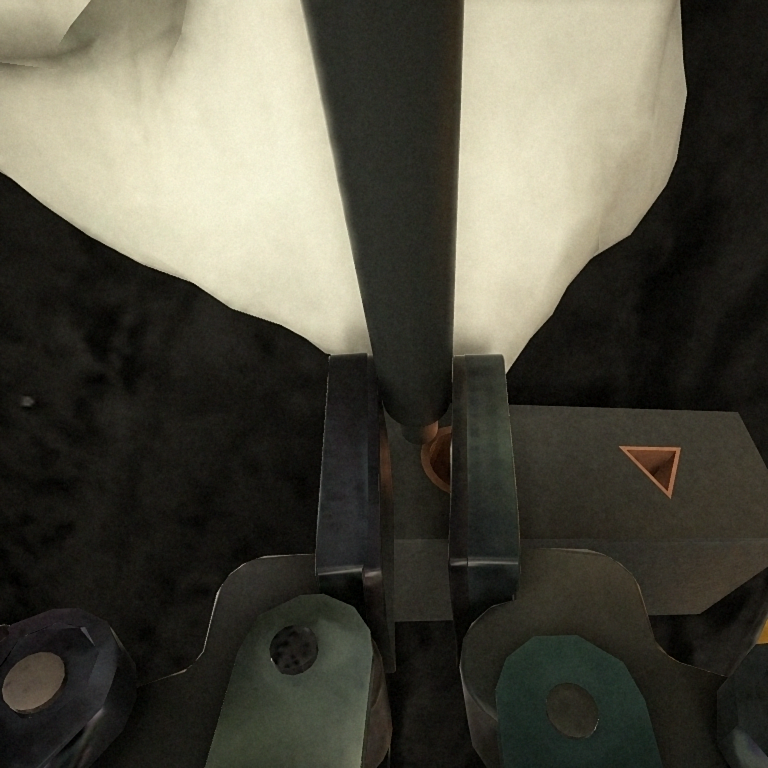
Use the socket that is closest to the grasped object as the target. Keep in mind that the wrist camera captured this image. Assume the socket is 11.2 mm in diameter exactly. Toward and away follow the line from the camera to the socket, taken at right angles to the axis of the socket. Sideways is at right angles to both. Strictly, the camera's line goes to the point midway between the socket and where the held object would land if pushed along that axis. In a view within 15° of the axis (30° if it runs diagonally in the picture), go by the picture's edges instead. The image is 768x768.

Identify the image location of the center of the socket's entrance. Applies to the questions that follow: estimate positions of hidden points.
(462, 460)

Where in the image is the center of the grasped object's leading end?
(419, 427)

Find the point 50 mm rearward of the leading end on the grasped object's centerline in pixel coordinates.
(403, 234)

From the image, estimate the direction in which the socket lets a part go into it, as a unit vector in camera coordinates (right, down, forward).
[-0.15, 0.63, 0.76]

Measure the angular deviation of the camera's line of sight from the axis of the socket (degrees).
36.3°

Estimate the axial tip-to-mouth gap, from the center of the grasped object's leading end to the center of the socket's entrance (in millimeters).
4 mm

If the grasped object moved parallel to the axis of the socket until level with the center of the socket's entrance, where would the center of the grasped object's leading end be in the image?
(414, 441)

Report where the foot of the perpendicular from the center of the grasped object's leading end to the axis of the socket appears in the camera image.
(468, 446)

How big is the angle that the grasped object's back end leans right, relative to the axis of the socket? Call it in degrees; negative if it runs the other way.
-7.0

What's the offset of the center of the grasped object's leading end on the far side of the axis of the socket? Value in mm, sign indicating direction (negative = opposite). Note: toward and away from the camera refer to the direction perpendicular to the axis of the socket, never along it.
0

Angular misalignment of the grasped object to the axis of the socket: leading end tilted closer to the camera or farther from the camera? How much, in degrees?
Farther, 18.5°

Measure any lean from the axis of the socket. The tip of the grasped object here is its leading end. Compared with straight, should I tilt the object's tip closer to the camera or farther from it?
Closer to the camera.

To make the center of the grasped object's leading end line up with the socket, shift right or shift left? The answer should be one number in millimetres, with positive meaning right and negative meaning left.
8

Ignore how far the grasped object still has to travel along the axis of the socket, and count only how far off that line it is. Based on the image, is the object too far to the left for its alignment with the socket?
Yes
